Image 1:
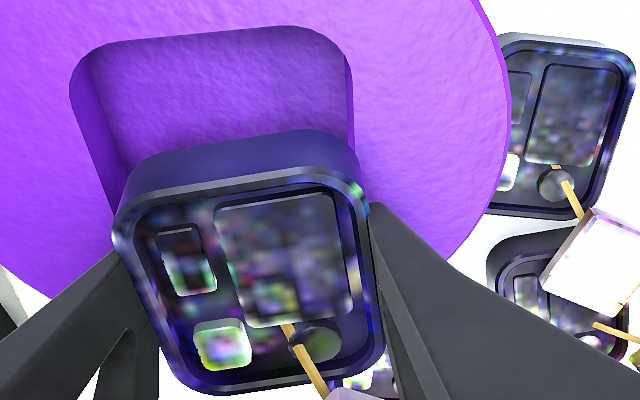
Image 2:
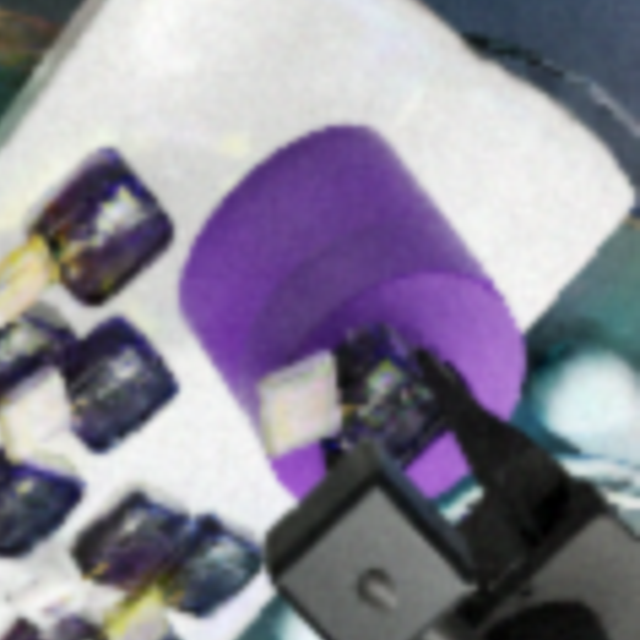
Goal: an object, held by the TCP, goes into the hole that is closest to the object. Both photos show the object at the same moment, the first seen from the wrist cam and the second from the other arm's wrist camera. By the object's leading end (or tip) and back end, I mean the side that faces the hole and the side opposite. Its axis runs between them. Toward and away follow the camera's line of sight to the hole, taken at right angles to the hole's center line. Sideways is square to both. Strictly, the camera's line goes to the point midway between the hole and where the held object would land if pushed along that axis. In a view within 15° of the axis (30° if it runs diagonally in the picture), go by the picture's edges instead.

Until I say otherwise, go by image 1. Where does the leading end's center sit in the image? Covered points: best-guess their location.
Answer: (262, 250)
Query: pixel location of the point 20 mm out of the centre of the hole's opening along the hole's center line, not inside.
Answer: (225, 261)
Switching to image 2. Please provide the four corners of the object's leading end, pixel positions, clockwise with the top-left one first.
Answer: (369, 308), (448, 373), (364, 459), (282, 400)
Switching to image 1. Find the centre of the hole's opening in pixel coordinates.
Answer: (229, 175)
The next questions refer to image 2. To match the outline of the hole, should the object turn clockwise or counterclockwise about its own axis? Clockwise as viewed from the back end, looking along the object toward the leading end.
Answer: clockwise
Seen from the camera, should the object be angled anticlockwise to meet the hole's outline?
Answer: No
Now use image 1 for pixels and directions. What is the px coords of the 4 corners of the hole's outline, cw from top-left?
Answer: (48, 47), (350, 18), (359, 266), (142, 289)
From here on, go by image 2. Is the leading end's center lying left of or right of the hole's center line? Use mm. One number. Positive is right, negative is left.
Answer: -6
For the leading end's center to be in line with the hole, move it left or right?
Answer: right
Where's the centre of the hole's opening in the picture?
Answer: (398, 401)
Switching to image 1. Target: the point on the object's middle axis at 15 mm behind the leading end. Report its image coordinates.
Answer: (261, 310)
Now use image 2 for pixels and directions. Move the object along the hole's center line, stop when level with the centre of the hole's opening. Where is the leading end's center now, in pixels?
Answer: (364, 382)
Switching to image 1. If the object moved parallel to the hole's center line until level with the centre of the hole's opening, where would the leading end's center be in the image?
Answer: (261, 242)
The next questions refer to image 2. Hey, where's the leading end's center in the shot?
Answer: (367, 386)
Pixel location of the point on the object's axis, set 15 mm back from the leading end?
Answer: (388, 422)
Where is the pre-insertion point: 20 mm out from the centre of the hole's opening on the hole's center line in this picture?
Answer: (423, 447)
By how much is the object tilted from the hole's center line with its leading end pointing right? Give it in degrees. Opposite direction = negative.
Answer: -1
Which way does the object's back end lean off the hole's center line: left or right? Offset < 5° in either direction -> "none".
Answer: none
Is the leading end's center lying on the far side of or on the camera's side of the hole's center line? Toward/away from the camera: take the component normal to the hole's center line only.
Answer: camera's side
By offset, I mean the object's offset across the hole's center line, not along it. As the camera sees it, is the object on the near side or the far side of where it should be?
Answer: the near side
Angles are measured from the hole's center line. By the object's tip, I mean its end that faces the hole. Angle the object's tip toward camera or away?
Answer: away
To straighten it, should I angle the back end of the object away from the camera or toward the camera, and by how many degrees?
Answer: Toward the camera, 5 degrees
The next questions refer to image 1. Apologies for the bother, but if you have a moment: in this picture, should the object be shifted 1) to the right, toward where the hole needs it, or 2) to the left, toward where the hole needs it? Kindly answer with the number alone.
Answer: 2
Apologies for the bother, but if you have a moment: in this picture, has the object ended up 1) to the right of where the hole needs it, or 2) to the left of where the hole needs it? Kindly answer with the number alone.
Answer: 1
